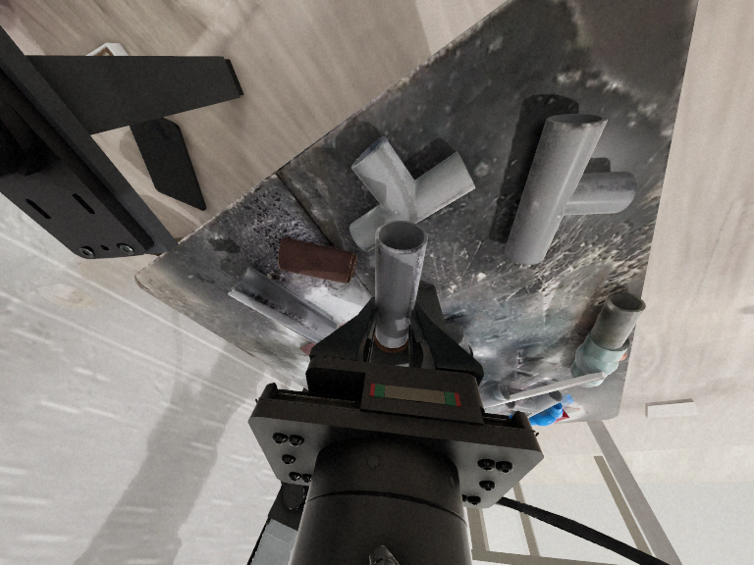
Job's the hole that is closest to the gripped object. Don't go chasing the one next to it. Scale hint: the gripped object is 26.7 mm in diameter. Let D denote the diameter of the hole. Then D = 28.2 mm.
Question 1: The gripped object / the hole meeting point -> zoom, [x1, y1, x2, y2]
[320, 240, 460, 380]
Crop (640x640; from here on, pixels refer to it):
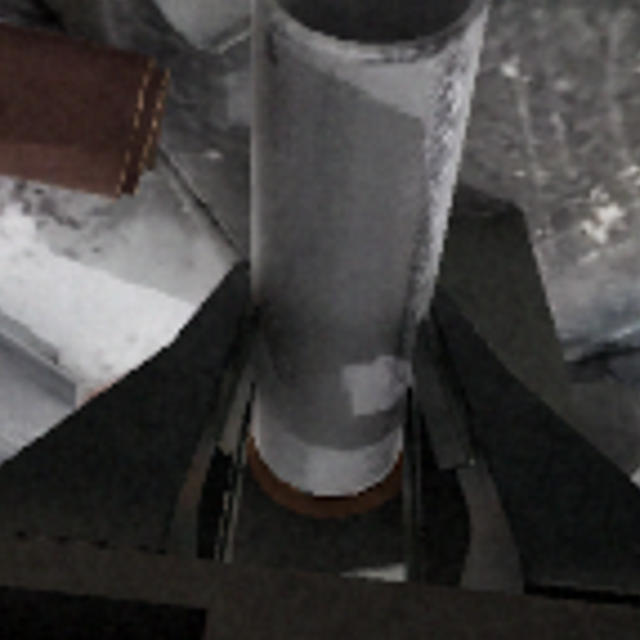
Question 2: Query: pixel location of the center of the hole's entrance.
(338, 432)
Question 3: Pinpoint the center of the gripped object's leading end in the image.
(328, 426)
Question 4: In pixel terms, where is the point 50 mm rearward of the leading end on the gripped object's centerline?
(345, 244)
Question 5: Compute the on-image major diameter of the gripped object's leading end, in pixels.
152 px
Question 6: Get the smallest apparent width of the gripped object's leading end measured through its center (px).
133 px
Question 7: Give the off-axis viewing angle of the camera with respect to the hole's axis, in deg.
37°
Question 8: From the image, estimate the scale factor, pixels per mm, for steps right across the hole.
5.4
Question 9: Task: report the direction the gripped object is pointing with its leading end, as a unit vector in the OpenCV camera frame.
[0.00, 0.67, 0.74]
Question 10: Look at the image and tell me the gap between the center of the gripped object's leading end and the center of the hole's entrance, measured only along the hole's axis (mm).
9 mm
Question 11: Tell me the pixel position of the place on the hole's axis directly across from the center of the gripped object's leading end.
(329, 404)
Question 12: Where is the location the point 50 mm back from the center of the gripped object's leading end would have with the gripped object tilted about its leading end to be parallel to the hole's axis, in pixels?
(259, 227)
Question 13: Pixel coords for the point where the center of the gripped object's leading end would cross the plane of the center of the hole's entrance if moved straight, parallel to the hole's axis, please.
(338, 454)
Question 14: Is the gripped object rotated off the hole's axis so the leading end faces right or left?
left
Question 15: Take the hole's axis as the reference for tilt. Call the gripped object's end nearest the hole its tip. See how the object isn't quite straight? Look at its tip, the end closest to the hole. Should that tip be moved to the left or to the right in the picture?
Right
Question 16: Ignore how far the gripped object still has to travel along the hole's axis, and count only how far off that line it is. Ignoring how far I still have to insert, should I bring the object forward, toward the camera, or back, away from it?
I should bring it back.
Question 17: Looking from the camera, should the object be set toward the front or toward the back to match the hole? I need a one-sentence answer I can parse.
It should be set toward the back.
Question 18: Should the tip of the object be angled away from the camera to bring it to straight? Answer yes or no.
no
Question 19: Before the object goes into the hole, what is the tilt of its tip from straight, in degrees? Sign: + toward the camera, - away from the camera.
-9°
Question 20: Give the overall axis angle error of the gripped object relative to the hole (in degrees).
15°
